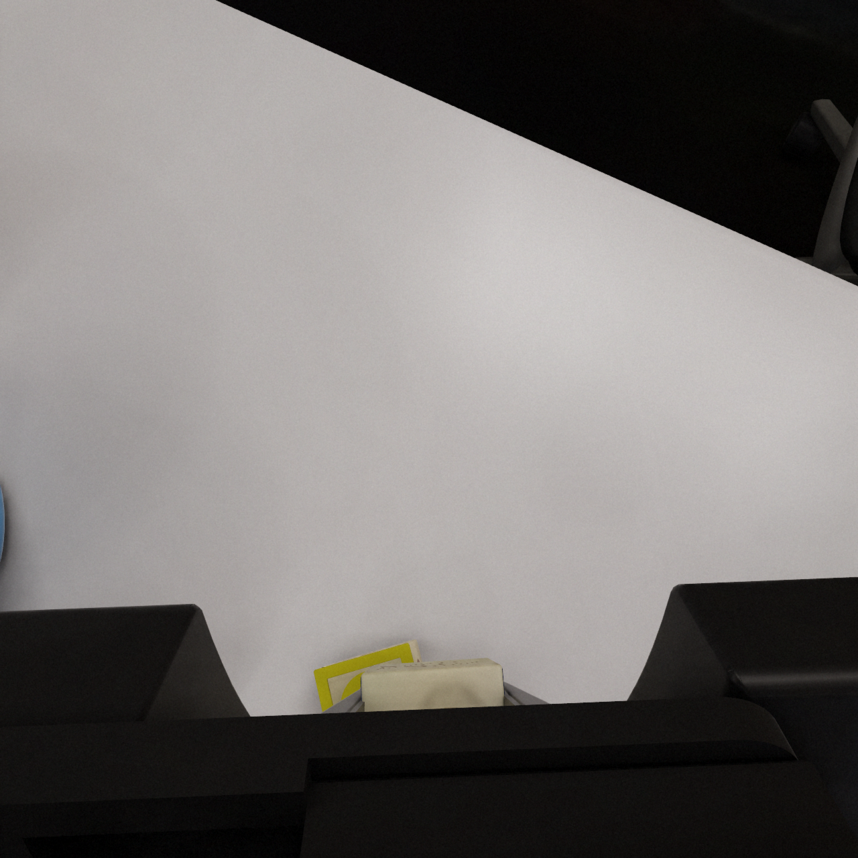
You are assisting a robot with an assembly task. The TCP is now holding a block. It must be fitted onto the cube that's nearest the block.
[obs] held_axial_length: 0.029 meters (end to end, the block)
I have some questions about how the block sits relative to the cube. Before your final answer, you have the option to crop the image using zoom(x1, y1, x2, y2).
zoom(230, 358, 730, 858)
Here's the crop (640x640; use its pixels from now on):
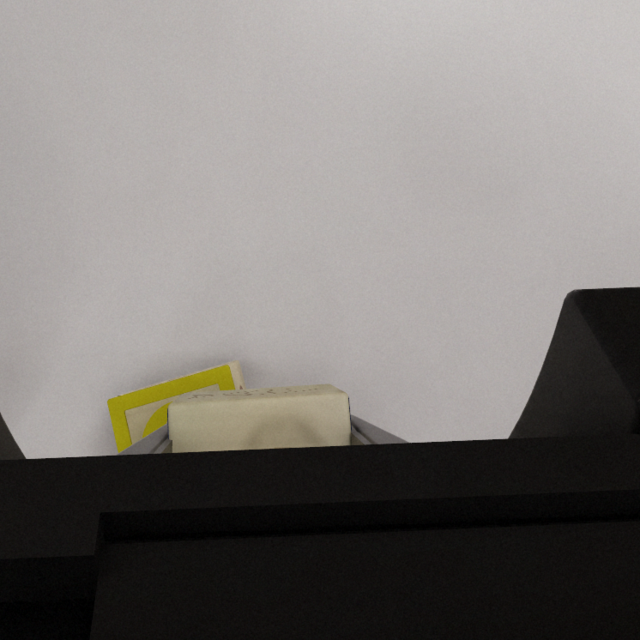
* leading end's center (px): (261, 470)
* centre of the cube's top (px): (183, 447)
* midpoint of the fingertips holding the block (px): (254, 439)
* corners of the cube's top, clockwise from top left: (105, 399), (228, 363), (263, 497), (135, 535)
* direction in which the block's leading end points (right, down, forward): [0.00, 0.28, 0.96]
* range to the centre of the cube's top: 21.1 cm
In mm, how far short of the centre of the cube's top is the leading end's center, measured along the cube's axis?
Unclear from nearly end-on: probably 30 to 53 mm. A look from the side would settle it.
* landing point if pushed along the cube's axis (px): (270, 445)
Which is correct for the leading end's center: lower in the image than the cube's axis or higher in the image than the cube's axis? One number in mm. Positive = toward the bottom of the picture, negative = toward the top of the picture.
-0.6
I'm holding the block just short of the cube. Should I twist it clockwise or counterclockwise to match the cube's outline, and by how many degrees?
Counterclockwise, 12 degrees.
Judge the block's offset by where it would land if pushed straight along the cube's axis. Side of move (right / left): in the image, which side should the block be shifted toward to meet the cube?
Left
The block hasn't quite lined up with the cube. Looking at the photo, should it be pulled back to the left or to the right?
It should be pulled back to the left.
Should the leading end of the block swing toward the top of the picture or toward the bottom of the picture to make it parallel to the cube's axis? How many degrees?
up, 1°
